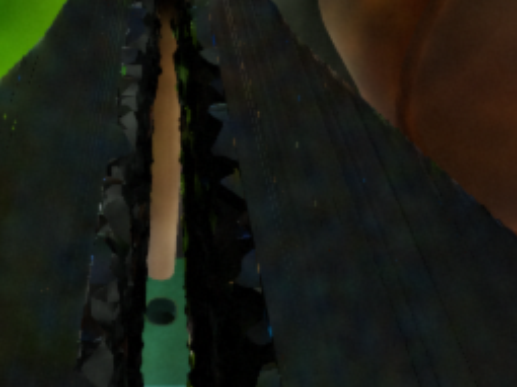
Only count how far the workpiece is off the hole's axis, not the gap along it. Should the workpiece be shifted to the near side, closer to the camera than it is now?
Yes

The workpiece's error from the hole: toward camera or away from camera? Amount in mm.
Away from camera, 3.9 mm.

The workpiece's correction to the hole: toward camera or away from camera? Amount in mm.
Toward camera, 3.9 mm.
